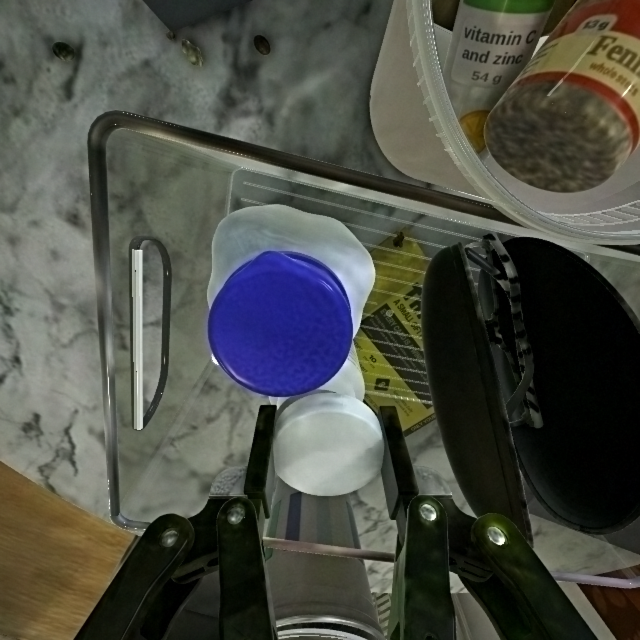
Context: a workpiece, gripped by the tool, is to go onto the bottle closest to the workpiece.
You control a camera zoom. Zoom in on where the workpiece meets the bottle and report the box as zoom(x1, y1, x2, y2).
zoom(210, 290, 410, 490)
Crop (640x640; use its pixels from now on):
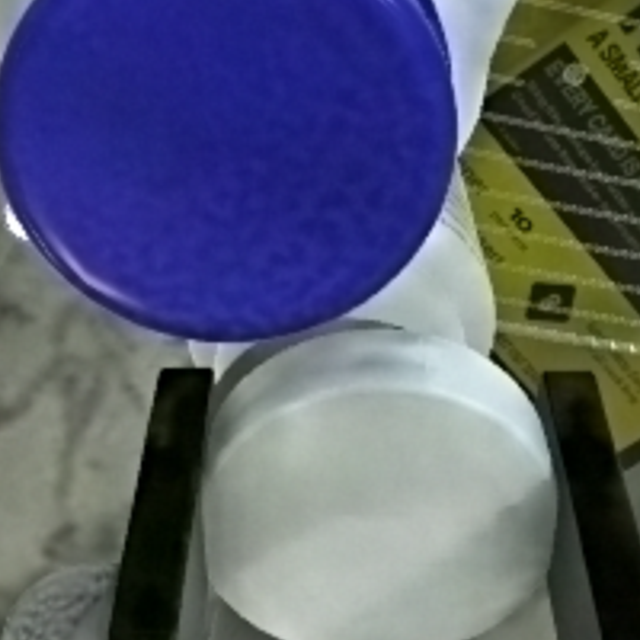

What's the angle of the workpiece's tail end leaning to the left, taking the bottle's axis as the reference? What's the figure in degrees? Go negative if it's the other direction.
1

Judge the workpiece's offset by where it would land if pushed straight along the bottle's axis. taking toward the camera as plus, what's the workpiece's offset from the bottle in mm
+3.5 mm

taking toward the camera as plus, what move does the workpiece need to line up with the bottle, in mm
-3.5 mm

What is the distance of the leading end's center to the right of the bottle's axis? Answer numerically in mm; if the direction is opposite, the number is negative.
4.4

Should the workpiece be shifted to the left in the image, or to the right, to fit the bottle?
It should be shifted to the left.

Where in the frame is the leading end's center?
(375, 468)

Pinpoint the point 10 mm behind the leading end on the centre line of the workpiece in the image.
(378, 526)

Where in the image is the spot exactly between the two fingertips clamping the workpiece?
(374, 400)

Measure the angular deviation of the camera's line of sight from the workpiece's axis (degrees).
44°

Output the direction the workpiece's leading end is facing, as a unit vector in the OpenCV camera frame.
[-0.01, -0.40, 0.92]

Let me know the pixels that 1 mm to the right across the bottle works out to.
6.8

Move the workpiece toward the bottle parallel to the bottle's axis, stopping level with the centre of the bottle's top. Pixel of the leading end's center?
(371, 411)

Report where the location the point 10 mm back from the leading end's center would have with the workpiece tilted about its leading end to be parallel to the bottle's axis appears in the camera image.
(379, 526)
